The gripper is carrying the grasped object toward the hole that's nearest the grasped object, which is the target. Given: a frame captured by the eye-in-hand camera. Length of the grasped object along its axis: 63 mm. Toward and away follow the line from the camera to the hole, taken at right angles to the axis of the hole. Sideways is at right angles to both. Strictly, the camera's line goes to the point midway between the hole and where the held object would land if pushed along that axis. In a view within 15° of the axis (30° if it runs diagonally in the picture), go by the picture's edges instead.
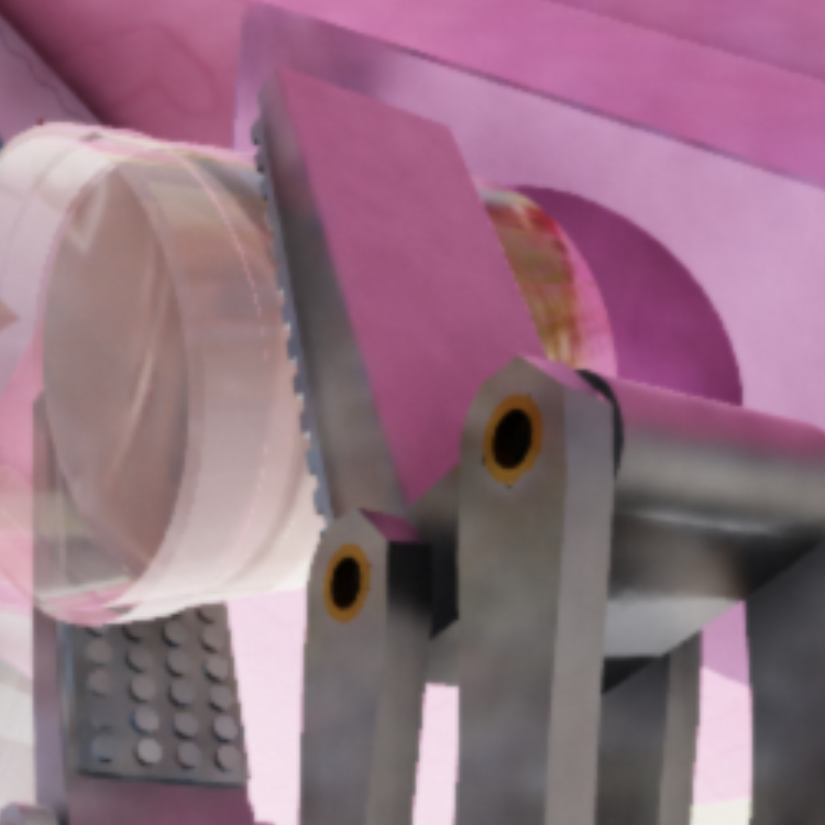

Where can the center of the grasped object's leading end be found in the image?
x=459, y=363
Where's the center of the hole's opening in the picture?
x=550, y=370
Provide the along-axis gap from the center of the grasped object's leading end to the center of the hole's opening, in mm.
11.5
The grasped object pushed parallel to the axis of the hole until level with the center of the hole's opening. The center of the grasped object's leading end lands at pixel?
x=502, y=335
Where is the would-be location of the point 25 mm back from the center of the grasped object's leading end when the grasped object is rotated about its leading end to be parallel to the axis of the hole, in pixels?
x=351, y=436
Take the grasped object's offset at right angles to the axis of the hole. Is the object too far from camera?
Yes
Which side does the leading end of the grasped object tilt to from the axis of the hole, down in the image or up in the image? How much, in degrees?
21.6° down
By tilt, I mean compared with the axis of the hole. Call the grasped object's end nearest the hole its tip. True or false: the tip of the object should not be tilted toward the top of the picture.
False
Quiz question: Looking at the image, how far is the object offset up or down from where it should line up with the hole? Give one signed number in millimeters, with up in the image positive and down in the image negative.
+8.1 mm
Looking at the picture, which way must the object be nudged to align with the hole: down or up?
Down
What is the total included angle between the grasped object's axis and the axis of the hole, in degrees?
21.6
